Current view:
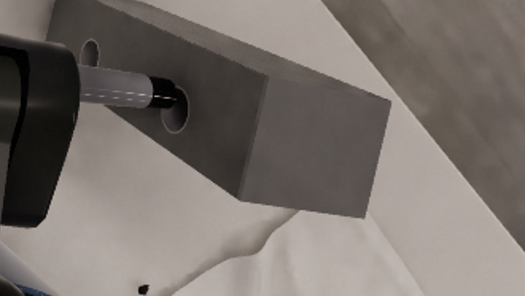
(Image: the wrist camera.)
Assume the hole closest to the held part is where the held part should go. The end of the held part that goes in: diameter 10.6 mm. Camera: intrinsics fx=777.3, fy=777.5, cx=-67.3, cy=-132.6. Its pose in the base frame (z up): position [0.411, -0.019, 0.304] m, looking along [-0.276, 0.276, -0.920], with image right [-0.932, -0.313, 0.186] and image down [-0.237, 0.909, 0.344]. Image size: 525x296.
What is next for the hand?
Swing the held part's back end 3° toward the top of the picture and 3° further from the camera, pivoting on its leading end. Move the held part 4.1 mm toward the bottom of the picture and 1.9 mm nearer to the camera. Then slide it straight in.
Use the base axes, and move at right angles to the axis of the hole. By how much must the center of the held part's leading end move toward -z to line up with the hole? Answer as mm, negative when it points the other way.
-3.7
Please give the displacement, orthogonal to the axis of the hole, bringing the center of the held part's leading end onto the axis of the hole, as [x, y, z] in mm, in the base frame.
[0.0, 2.6, 3.7]
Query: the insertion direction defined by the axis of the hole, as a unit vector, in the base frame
[-1.00, 0.00, 0.00]
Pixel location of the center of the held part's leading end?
(168, 94)
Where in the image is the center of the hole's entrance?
(174, 109)
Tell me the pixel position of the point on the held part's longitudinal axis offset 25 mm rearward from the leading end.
(98, 85)
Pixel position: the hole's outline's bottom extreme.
(172, 131)
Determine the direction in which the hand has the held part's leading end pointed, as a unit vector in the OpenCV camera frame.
[0.92, 0.20, 0.34]
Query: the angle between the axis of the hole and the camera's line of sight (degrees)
54°
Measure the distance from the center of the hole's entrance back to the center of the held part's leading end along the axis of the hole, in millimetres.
1.4 mm
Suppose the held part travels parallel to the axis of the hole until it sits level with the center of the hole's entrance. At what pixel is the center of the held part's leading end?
(172, 94)
